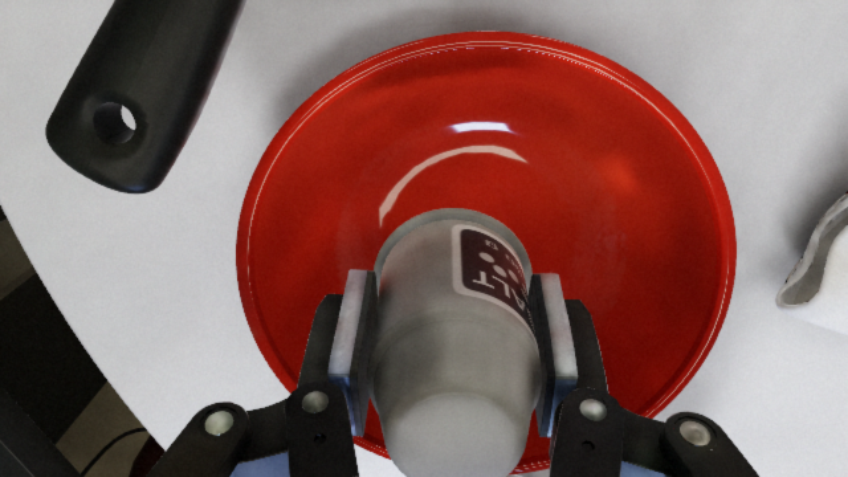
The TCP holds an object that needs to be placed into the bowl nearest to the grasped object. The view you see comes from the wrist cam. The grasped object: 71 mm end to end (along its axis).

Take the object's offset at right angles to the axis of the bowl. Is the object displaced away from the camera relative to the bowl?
No

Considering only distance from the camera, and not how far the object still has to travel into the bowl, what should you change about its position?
Move it farther from the camera

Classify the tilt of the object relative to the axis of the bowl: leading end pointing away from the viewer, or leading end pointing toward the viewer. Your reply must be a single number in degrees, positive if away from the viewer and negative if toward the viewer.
0
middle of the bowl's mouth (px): (481, 289)
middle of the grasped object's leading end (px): (452, 279)
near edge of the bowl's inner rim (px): (473, 47)
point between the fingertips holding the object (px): (453, 290)
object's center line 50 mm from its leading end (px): (454, 380)
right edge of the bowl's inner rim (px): (721, 280)
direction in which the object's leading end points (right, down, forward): [0.03, -0.40, 0.92]
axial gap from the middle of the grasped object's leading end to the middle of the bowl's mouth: 17 mm
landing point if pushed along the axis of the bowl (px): (452, 255)
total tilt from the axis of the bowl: 1°
